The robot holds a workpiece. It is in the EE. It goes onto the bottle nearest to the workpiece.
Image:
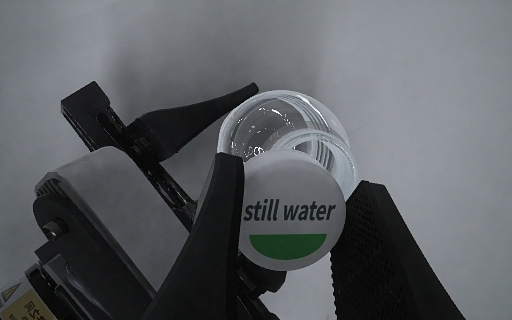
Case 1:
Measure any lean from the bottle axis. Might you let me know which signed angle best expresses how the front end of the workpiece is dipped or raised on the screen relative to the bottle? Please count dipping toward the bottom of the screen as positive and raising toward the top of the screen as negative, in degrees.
-8.8°
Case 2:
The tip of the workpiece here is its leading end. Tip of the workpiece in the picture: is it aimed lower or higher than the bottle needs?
higher
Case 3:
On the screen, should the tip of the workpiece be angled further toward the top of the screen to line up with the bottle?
No
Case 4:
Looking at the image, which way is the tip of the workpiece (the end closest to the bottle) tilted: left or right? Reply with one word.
left
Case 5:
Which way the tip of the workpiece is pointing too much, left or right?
It points too much to the left.
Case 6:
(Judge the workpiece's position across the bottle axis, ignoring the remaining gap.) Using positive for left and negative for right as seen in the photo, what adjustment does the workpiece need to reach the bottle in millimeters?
-11 mm
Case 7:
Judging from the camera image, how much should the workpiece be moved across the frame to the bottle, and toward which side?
11 mm toward the right
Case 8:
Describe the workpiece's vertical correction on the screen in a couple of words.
Move it up
